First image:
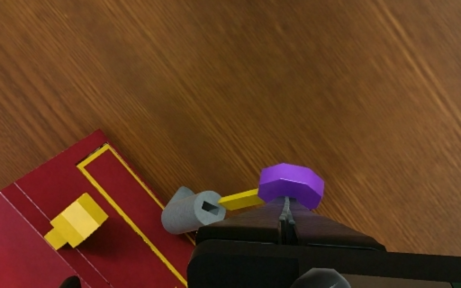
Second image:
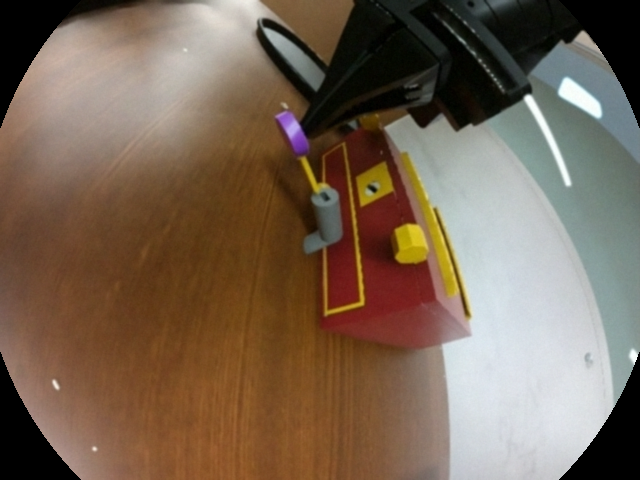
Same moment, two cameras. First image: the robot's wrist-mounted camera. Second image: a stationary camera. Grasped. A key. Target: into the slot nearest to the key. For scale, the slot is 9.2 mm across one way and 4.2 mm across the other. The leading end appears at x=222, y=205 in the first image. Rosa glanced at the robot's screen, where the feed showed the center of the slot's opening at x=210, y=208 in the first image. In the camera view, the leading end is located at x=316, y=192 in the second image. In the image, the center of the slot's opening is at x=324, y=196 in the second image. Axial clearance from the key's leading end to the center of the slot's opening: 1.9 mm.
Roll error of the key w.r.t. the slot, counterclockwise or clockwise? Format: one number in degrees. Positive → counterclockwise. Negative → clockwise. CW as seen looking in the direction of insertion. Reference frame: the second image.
-2
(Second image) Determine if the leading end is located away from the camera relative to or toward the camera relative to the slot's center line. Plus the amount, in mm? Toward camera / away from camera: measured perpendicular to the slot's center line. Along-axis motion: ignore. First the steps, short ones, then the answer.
The second image: leading end at x=316, y=192, slot at x=324, y=196
The first image: leading end at x=222, y=205, slot at x=210, y=208
Let g be the gap along the axis, d the offset away from the second image's camera, and s the offset to the right in the second image
s ≈ -4.4 mm
In the second image it looks 3.5 mm out along the axis: 0.74 g + 0.67 d + 0.01 s = 3.5
In the first image it looks 0.1 mm across the axis (down is positive): 0.82 d + 0.58 s = 0.1
Solving: g = 1.9 mm, d = 3.2 mm
Final answer: Away, 3.2 mm
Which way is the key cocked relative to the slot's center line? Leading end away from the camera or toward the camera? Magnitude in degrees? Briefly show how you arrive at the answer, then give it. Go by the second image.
If it were straight, the key would be seen about 49° from end-on
It's seen about 59° from end-on
Its tail end leans 59 - 49 = 10° away from the camera, so its leading end points toward the camera
Final answer: Toward, 10 degrees
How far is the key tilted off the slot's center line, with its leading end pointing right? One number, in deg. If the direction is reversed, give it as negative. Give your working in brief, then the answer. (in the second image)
Leading end at x=316, y=192
50 mm back along its center line: x=285, y=120
If it were straight, that would be at x=301, y=120
The difference has a component of 17.3 px left
At about 1.94 px/mm, that's 17.3 / 1.94 = 8.9 mm
Its tail end leans asin(8.9 / 50) = 10° that way, so its leading end points right
Final answer: 10
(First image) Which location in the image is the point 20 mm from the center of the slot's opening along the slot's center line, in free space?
x=233, y=201
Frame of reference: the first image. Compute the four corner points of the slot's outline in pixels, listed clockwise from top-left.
x=203, y=200, x=219, y=207, x=217, y=215, x=201, y=208
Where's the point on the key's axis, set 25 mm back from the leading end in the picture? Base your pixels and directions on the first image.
x=261, y=195
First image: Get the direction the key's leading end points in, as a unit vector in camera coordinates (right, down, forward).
[-0.72, 0.26, 0.65]
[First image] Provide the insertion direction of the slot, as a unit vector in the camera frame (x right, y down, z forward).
[-0.53, 0.26, 0.81]
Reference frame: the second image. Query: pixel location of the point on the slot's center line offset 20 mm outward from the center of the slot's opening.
x=320, y=171
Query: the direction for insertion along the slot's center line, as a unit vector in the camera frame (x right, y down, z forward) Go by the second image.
[0.14, 0.59, 0.80]
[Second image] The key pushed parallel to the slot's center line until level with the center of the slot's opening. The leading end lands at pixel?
x=317, y=194
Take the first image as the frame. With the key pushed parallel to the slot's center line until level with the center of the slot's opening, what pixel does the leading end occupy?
x=220, y=205
